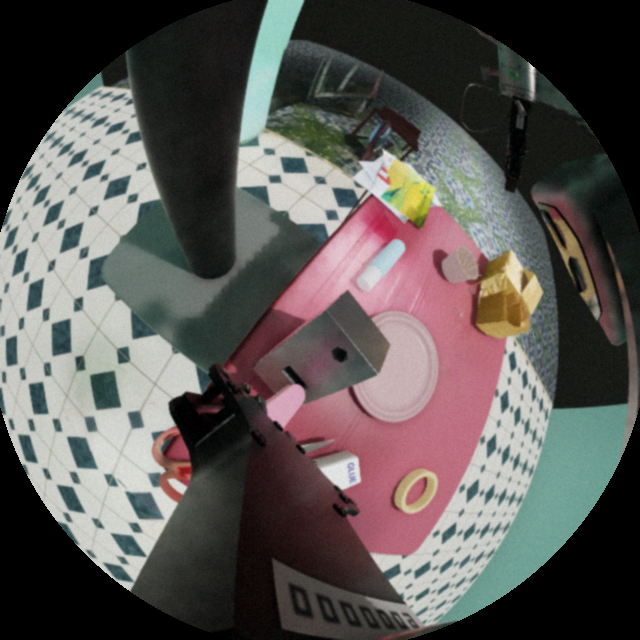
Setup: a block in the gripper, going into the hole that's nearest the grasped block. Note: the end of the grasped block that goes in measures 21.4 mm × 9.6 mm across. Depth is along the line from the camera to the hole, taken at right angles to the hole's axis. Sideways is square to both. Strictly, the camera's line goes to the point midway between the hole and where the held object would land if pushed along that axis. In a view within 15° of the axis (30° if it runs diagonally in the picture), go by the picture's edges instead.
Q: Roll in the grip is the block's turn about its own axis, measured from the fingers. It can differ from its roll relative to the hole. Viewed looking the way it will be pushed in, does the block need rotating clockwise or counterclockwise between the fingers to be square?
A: counterclockwise
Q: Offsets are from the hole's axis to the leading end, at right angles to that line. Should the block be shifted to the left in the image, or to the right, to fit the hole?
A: It should be shifted to the left.
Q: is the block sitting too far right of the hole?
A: yes
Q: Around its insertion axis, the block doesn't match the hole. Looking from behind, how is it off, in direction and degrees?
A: Clockwise by 9°
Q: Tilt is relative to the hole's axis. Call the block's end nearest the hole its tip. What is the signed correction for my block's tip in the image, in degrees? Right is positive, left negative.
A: -5°
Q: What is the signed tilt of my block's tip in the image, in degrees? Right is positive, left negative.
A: 5°
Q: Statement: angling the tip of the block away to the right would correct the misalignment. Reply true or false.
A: false
